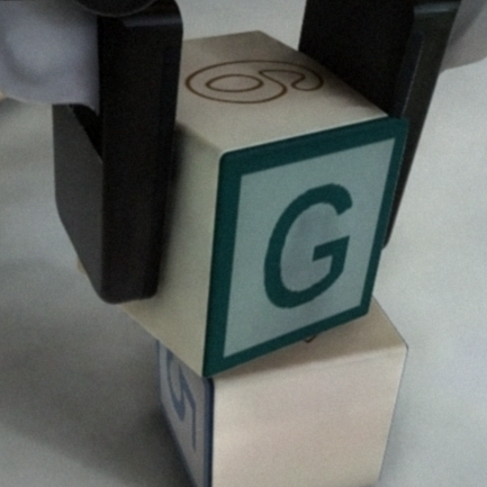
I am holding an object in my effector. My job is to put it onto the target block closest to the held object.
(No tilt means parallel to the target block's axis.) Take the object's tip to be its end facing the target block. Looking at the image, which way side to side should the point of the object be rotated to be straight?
Right

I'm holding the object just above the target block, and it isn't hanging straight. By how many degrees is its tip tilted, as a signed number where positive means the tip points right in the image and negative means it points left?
-3°

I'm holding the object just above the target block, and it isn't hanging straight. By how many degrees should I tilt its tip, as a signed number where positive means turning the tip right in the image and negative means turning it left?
3°

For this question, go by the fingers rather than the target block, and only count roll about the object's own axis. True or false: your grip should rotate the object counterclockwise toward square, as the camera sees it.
False

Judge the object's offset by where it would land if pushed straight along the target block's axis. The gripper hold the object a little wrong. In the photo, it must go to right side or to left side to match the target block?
Right side

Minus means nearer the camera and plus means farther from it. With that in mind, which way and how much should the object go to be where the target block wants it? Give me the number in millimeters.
+3.6 mm

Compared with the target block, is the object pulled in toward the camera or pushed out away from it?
Pulled in

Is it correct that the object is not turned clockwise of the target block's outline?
Yes

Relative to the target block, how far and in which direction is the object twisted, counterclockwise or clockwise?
It's twisted 20° counterclockwise.

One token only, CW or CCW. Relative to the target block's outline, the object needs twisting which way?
CW

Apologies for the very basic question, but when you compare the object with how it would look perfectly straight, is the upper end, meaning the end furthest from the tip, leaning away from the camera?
Yes

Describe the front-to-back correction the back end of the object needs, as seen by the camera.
Leaning toward the camera

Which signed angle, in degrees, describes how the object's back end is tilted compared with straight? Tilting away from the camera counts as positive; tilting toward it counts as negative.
+4°
